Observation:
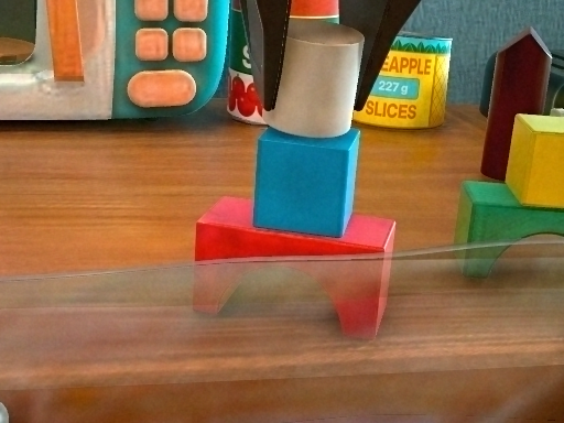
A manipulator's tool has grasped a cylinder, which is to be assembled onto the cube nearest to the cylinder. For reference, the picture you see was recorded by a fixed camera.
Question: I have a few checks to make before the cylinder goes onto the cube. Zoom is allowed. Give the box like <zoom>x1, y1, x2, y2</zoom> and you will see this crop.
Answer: <zoom>210, 0, 410, 200</zoom>
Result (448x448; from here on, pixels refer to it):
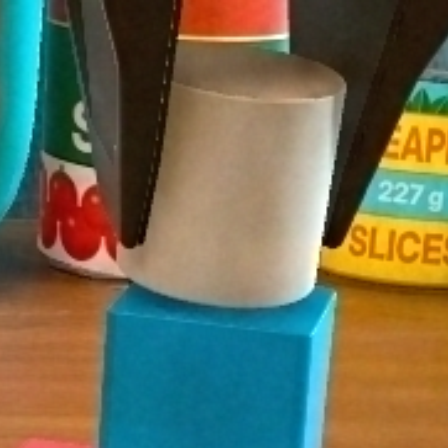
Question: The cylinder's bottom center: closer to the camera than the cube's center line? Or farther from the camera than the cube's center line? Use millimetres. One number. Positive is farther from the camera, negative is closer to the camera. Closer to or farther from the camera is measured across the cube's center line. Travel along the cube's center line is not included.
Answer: +3.0
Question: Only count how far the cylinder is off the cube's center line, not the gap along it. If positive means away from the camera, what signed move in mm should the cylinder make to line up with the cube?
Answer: -3.0 mm
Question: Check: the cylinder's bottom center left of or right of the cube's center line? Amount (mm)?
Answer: left, 1.7 mm
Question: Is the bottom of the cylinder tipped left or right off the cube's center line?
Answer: left
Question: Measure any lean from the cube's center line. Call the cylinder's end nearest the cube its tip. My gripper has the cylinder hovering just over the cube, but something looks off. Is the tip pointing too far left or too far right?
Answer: Too far left.
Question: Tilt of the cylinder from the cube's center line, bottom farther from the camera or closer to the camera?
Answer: farther
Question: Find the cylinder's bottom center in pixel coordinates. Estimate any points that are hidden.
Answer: x=215, y=272
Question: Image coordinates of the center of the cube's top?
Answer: x=224, y=298
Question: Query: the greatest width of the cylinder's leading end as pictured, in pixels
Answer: 199 px
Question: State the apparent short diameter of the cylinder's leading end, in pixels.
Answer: 68 px
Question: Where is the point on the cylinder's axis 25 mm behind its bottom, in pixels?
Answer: x=238, y=103
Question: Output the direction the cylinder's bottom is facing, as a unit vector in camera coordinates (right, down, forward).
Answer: [-0.12, 0.90, 0.43]
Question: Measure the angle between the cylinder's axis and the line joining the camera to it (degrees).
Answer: 70°
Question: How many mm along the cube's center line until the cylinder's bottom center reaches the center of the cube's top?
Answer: 3.1 mm
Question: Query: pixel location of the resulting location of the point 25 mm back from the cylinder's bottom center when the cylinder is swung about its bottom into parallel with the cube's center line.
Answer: x=229, y=97
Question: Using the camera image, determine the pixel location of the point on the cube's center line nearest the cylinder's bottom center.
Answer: x=226, y=277
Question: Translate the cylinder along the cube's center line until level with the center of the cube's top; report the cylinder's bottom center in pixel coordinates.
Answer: x=213, y=293
